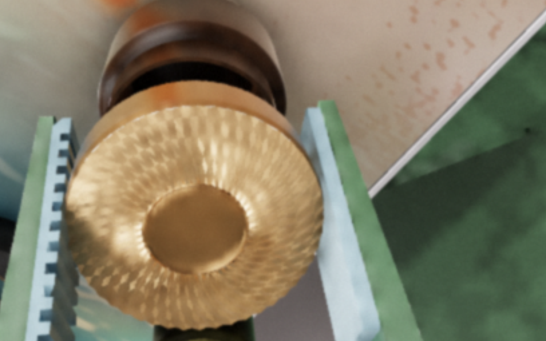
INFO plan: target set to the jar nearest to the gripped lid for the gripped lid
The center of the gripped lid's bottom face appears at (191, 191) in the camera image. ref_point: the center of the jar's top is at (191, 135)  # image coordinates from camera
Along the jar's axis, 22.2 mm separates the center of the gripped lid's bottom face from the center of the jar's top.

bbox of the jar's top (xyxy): [103, 56, 278, 203]
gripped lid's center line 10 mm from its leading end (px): (194, 219)
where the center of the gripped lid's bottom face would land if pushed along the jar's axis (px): (192, 134)

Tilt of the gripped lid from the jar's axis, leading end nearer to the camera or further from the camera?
further

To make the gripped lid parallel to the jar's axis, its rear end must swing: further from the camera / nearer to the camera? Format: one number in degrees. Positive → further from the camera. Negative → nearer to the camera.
7

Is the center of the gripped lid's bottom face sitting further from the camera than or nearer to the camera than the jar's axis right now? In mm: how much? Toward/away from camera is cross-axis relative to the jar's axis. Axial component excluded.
nearer, 0.1 mm

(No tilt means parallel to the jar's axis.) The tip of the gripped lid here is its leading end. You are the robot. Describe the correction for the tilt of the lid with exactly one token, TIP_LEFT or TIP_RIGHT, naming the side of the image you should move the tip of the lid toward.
TIP_RIGHT
